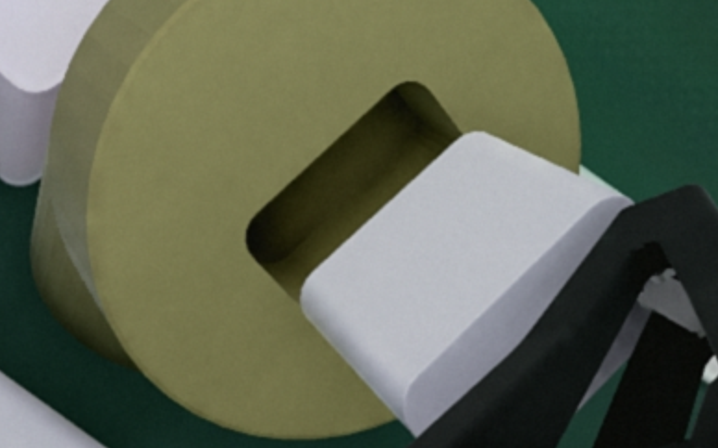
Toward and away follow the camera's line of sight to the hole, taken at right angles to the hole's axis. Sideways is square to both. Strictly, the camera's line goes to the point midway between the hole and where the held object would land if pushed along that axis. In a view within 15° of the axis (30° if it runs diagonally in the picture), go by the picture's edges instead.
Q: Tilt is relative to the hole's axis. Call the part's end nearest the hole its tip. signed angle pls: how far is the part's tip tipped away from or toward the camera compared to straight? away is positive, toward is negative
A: +5°

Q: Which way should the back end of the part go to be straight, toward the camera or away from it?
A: Away from the camera, by 5°.

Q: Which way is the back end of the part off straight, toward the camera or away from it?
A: Toward the camera, by 5°.

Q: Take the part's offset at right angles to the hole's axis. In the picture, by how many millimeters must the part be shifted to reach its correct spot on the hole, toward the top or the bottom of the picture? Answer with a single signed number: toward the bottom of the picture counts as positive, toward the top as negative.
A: -1.9 mm

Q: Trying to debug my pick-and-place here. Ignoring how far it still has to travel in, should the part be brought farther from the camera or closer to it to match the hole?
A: Closer
